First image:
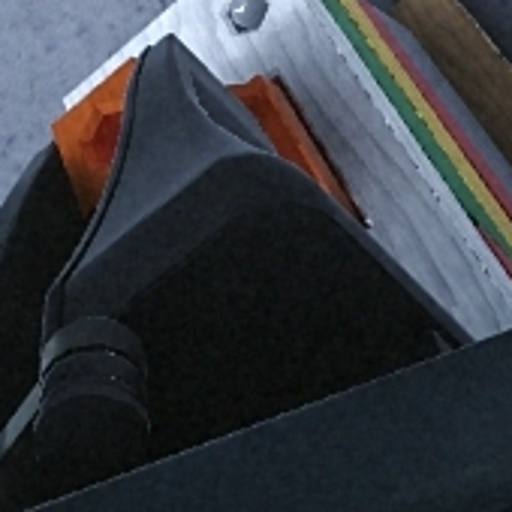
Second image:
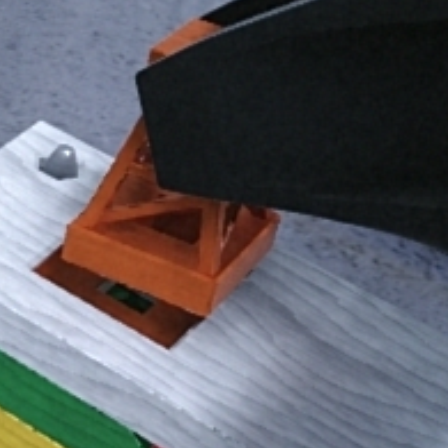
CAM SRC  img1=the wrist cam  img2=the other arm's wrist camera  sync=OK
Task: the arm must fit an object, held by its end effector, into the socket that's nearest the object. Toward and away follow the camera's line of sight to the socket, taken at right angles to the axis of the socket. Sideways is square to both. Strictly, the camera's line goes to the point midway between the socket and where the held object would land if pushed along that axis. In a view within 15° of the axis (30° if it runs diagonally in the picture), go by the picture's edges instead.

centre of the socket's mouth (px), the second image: (139, 268)
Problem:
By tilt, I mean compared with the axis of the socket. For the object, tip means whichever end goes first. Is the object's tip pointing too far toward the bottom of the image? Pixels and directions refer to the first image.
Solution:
Yes
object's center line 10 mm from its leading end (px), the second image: (178, 209)
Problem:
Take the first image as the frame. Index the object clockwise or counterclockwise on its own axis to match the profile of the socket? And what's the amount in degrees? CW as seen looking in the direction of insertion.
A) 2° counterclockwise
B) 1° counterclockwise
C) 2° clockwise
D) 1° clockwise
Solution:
C
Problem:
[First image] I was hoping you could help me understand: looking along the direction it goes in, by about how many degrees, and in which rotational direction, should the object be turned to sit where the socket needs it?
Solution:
2° clockwise
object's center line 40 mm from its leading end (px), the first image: (112, 136)
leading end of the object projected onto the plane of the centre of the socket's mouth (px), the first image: (266, 210)
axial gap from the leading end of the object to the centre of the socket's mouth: 4.6 mm
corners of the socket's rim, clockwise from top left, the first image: (151, 171), (276, 68), (369, 223), (224, 333)
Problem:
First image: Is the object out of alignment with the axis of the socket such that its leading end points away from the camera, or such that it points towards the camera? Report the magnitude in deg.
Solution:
towards, 3°
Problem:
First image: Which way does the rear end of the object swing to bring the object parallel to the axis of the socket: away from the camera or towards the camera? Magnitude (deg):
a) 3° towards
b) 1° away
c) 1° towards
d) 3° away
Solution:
a
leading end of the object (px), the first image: (253, 207)
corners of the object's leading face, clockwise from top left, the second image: (58, 261), (132, 198), (271, 250), (206, 321)
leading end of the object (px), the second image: (166, 256)
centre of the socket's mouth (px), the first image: (251, 195)
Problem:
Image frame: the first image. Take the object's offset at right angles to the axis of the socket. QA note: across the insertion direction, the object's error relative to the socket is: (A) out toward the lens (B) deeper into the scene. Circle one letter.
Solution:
A
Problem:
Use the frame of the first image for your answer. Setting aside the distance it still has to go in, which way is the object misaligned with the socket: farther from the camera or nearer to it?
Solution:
Nearer
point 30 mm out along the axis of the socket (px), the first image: (155, 170)
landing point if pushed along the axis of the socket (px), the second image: (159, 274)
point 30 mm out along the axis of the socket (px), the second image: (186, 135)
